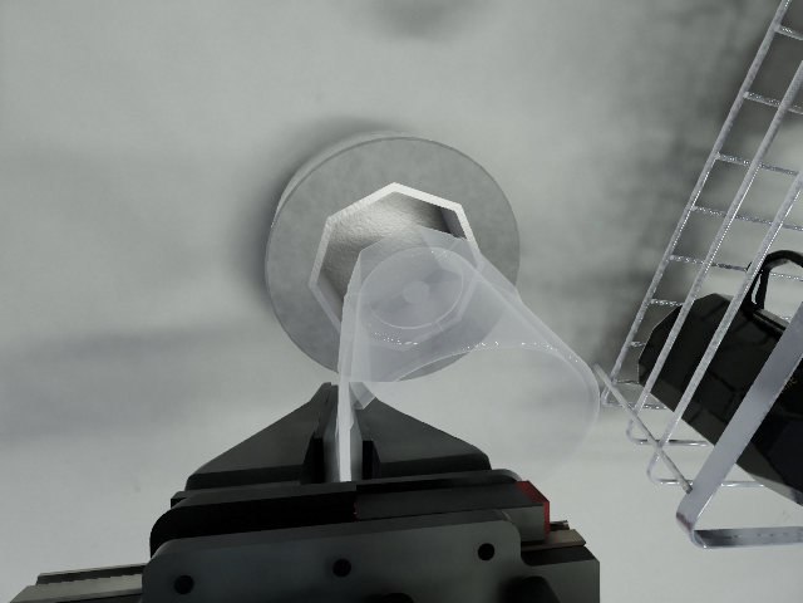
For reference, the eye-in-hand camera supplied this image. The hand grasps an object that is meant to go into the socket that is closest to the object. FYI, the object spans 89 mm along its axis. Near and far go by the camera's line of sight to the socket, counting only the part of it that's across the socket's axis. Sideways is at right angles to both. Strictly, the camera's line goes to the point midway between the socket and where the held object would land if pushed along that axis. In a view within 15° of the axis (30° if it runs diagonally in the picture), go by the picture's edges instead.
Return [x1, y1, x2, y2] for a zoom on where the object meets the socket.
[250, 180, 650, 580]
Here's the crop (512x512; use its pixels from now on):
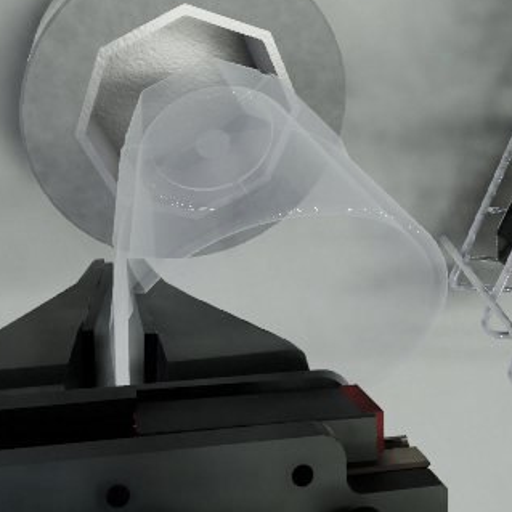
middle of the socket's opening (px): (191, 121)
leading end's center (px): (210, 138)
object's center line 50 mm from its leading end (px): (244, 230)
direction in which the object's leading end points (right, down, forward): [-0.17, -0.58, 0.80]
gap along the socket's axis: 6.5 mm
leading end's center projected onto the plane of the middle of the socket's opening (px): (207, 131)
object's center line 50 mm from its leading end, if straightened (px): (248, 204)
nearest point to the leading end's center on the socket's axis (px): (194, 127)
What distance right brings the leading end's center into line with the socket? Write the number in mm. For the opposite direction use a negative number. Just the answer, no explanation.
-3.3
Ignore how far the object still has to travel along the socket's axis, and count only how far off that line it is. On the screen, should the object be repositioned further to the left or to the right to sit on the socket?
It should be repositioned further to the left.
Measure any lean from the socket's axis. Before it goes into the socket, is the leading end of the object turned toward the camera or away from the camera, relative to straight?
toward
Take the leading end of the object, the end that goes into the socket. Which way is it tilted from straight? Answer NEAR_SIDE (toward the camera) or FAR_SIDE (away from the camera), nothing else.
NEAR_SIDE
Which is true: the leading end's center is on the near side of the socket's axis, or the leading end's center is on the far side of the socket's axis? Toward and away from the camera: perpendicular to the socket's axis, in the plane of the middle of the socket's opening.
far side
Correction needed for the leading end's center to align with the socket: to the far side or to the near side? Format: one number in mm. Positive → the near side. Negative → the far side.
7.1
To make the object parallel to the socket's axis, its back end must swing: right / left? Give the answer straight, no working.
right
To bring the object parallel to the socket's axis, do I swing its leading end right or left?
left
